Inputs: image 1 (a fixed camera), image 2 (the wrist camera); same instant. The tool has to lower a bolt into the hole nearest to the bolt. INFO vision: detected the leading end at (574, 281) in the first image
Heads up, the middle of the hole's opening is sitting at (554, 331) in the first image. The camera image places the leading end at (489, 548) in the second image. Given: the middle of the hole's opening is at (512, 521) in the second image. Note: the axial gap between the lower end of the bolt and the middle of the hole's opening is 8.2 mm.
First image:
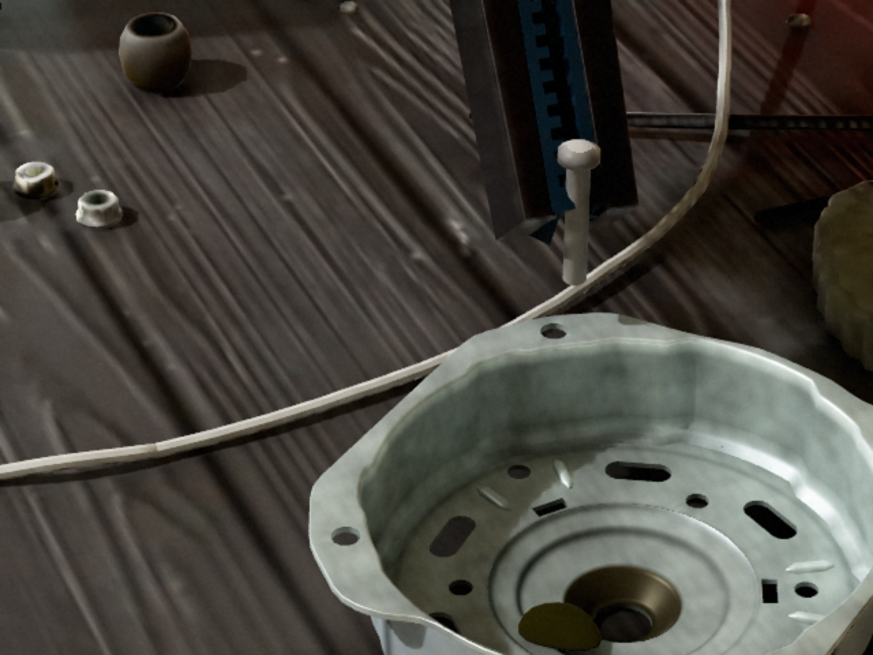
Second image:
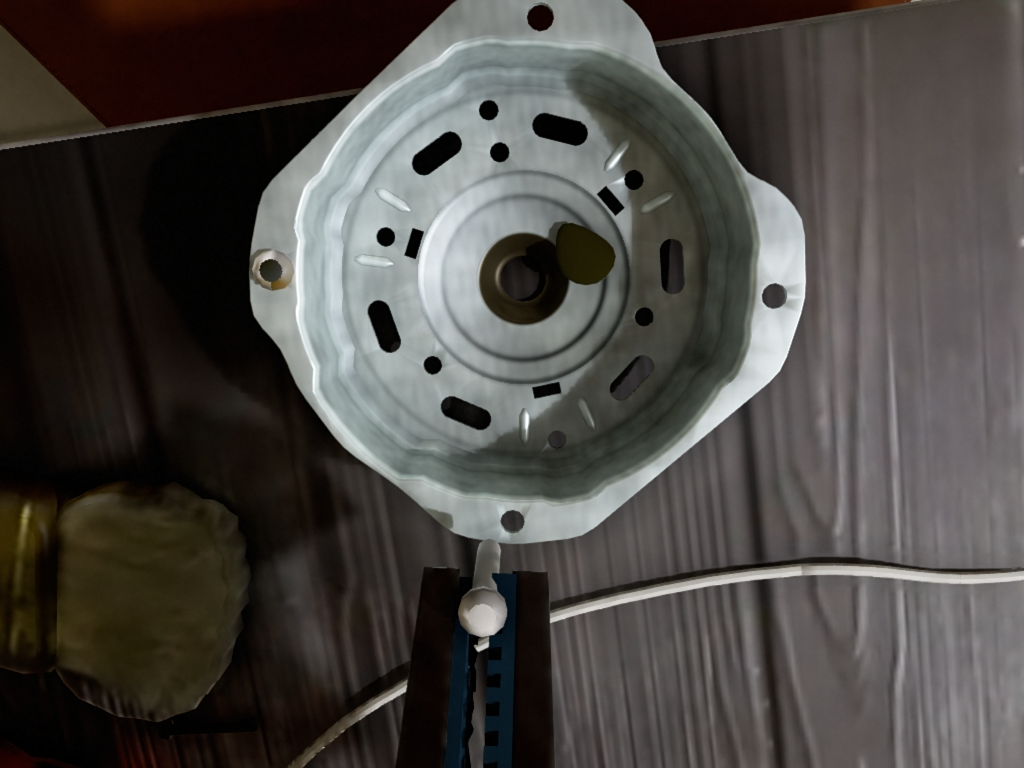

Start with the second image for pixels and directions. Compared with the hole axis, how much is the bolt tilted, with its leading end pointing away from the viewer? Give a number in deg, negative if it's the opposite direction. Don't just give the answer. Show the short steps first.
If it were straight, the bolt would be seen about 22° from end-on
It's seen about 21° from end-on
Its rear end leans 22 - 21 = 1° toward the viewer, so its leading end points away from the viewer
=> 1
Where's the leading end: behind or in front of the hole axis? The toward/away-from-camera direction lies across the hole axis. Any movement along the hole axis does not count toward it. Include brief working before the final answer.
The second image: leading end at (489, 548), hole at (512, 521)
The first image: leading end at (574, 281), hole at (554, 331)
Let g be the gap along the axis, d the offset away from the second image's camera, and s the offset to the right in the second image
s ≈ -4.2 mm
In the second image it looks 4.8 mm out along the axis: 0.34 g + 0.94 d + 0.04 s = 4.8
In the first image it looks 8.6 mm out along the axis: 0.81 g + 0.56 d - 0.16 s = 8.6
Solving: g = 8.2 mm, d = 2.3 mm
=> behind
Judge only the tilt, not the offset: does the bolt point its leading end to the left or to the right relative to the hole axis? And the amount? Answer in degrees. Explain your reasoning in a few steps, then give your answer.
Leading end at (489, 548)
20 mm back along its center line: (484, 595)
If it were straight, that would be at (485, 596)
The difference has a component of 1.4 px to the left
At about 6.33 px/mm, that's 1.4 / 6.33 = 0.2 mm
Its rear end leans asin(0.2 / 20) = 1° that way, so its leading end points to the right
=> 1° right
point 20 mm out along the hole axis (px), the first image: (555, 234)
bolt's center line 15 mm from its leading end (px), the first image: (577, 208)
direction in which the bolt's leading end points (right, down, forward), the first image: [0.00, 0.81, 0.58]
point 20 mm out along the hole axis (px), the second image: (512, 562)
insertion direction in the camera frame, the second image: [0.00, -0.16, 0.99]
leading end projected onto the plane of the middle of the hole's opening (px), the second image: (490, 532)
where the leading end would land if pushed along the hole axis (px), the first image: (573, 319)
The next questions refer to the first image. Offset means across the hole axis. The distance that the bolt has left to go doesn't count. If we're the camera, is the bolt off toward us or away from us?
away from us
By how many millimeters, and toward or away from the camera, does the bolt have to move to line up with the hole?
3.5 mm toward the camera.
